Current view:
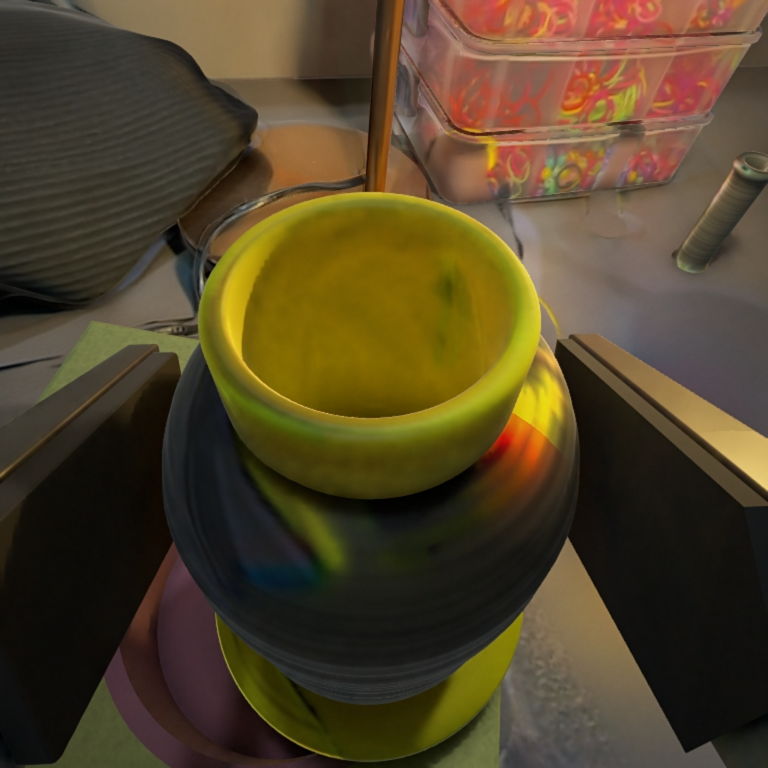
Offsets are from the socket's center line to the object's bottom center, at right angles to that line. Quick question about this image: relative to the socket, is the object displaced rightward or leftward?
It's displaced rightward.

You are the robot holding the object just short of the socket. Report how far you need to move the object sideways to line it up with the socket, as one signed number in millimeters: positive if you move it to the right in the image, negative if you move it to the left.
-22 mm

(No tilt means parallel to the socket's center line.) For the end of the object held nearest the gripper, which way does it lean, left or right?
left
